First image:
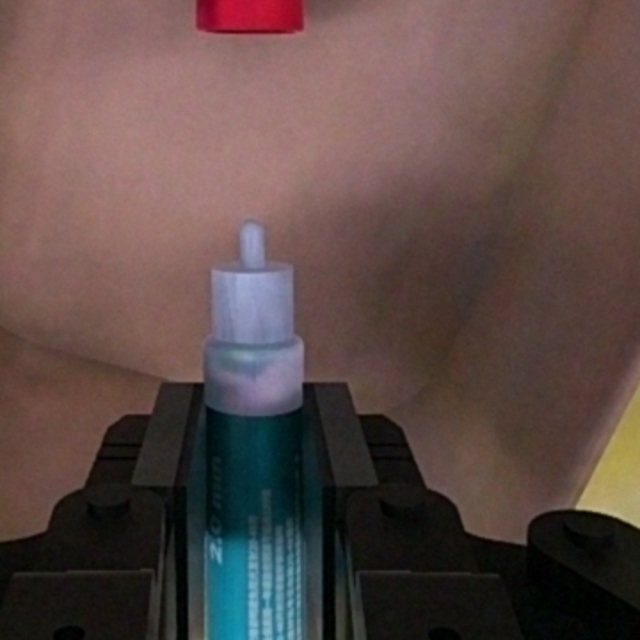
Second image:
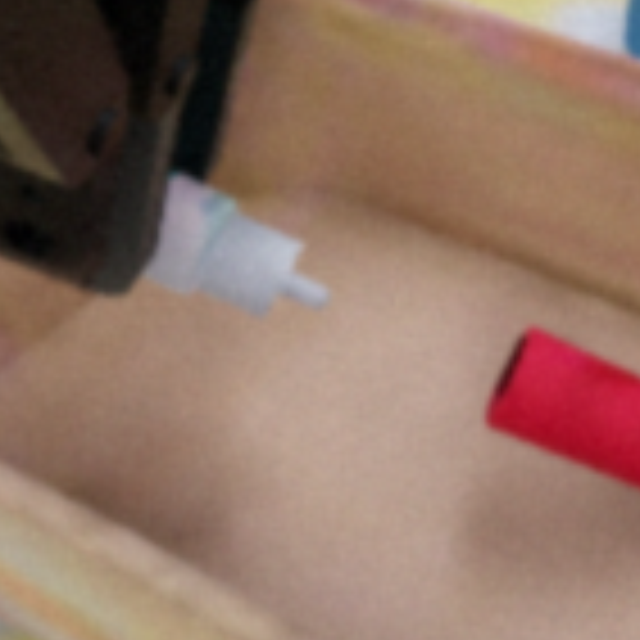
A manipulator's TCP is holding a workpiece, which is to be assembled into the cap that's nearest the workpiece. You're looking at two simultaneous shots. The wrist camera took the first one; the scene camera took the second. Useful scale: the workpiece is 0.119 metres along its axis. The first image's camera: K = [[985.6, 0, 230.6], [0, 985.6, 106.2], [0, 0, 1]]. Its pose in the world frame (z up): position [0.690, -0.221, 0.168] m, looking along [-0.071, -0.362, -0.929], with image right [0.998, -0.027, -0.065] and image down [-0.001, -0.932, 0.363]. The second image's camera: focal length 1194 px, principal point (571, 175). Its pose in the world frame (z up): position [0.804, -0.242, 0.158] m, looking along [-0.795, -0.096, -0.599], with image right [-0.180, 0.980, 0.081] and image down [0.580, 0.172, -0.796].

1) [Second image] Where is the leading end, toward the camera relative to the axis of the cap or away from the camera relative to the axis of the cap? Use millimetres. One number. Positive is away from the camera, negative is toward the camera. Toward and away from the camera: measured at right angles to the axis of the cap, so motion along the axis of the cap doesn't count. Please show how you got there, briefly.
The second image: leading end at (328, 302), cap at (507, 375)
The first image: leading end at (251, 218), cap at (250, 31)
Let g be the gap along the axis, d the offset away from the second image's camera, and s the offset downward in the second image
s ≈ 1.2 mm
In the second image it looks 28.1 mm out along the axis: 0.99 g + 0.13 d = 28.1
In the first image it looks 0.1 mm across the axis (right is positive): -0.64 d + 0.77 s = 0.1
Solving: g = 28.2 mm, d = 1.3 mm
Answer: 1.3

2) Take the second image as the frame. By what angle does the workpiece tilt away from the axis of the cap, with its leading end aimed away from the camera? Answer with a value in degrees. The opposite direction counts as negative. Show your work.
If it were straight, the workpiece would be seen about 91° from end-on
It's seen about 90° from end-on
Its rear end leans 91 - 90 = 1° toward the camera, so its leading end points away from the camera
Answer: 1

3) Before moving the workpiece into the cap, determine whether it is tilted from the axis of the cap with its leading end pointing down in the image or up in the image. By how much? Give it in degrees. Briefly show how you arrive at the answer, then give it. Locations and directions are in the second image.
Leading end at (328, 302)
20 mm back along its center line: (201, 242)
If it were straight, that would be at (201, 245)
The difference has a component of 2.5 px up in the image
At about 7.04 px/mm, that's 2.5 / 7.04 = 0.4 mm
Its rear end leans asin(0.4 / 20) = 1° that way, so its leading end points down in the image
Answer: 1° down
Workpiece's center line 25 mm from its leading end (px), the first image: (253, 384)
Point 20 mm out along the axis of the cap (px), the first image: (250, 165)
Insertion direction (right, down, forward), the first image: [0.00, -1.00, -0.03]
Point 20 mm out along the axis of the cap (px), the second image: (383, 318)
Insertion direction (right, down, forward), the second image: [0.90, 0.43, 0.11]
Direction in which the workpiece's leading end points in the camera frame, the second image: [0.88, 0.45, 0.14]
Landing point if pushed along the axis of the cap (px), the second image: (503, 381)
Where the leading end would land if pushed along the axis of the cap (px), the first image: (251, 31)
